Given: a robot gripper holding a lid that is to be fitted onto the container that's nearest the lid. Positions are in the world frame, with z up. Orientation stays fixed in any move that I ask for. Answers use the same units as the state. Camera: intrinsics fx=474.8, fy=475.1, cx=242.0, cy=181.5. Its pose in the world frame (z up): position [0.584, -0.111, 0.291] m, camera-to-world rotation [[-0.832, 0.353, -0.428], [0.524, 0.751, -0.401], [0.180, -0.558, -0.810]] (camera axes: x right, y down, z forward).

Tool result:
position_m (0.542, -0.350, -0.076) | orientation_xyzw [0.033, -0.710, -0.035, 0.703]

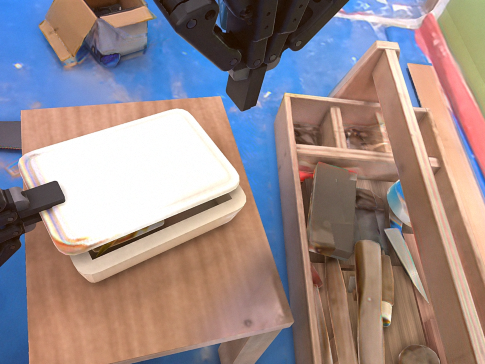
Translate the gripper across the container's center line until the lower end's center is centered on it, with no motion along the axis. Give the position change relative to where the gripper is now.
(-0.005, 0.017, 0.000)
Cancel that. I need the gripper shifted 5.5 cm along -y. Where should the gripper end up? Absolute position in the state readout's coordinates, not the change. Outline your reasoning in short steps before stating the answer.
Now at (0.542, -0.350, -0.076)
Move by (0.000, -0.055, 0.000)
x: 0.542 + 0.000 = 0.542
y: -0.350 - 0.055 = -0.405
z: -0.076 + 0.000 = -0.076
Answer: (0.542, -0.405, -0.076)
